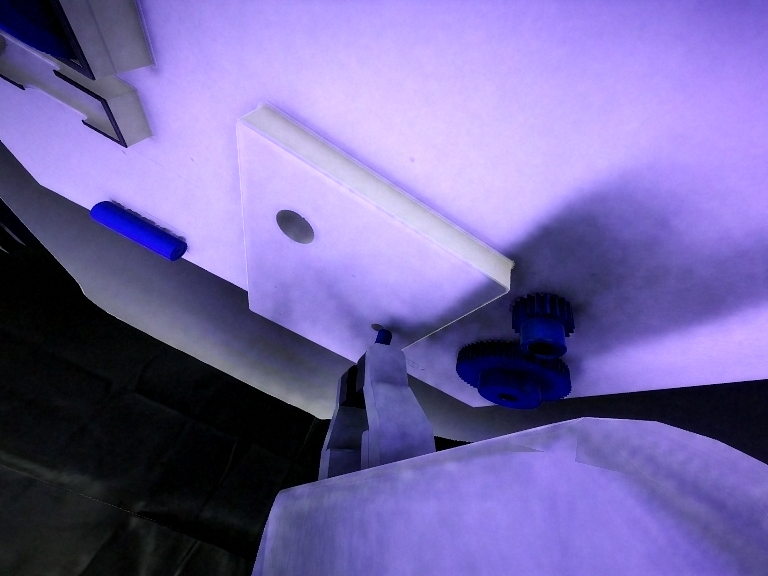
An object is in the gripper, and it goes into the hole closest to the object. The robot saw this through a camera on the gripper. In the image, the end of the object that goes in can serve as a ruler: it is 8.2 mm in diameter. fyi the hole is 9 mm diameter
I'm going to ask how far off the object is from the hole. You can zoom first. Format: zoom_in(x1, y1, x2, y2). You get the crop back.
zoom_in(340, 290, 440, 390)
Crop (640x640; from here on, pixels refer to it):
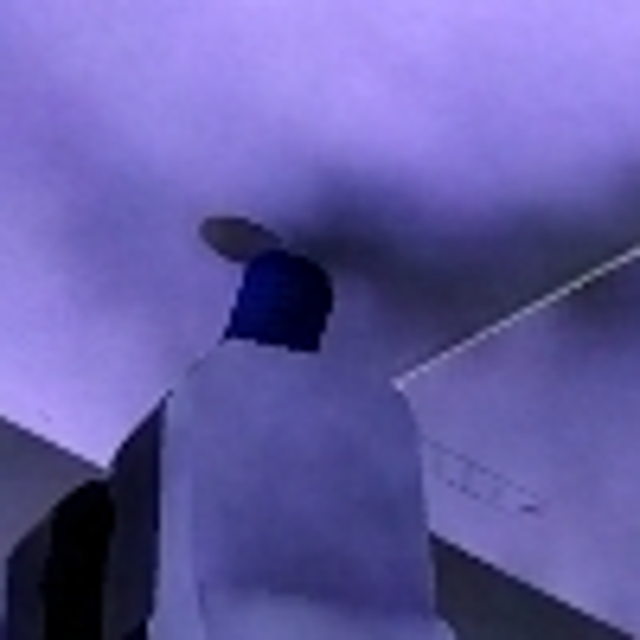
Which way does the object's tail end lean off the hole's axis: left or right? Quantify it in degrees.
right, 1.2 degrees
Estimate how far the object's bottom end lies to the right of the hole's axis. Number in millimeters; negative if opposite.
5.0
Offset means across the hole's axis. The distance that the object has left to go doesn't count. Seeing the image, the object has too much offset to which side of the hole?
The right
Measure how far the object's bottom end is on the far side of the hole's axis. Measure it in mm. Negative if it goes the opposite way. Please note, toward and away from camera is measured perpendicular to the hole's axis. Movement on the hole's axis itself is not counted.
-3.7
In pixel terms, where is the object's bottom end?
(291, 281)
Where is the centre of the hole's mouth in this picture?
(246, 244)
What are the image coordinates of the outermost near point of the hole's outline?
(253, 223)
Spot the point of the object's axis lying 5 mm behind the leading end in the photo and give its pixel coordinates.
(276, 326)
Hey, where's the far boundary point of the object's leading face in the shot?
(281, 307)
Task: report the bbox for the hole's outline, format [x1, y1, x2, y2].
[200, 216, 292, 271]
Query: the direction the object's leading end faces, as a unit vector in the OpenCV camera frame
[0.26, -0.64, 0.72]
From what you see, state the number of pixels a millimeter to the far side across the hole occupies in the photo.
4.9
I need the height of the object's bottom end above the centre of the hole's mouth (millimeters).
3.6 mm
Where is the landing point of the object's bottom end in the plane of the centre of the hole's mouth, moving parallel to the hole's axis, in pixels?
(303, 247)
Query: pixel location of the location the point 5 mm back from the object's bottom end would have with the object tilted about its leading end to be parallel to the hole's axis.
(273, 330)
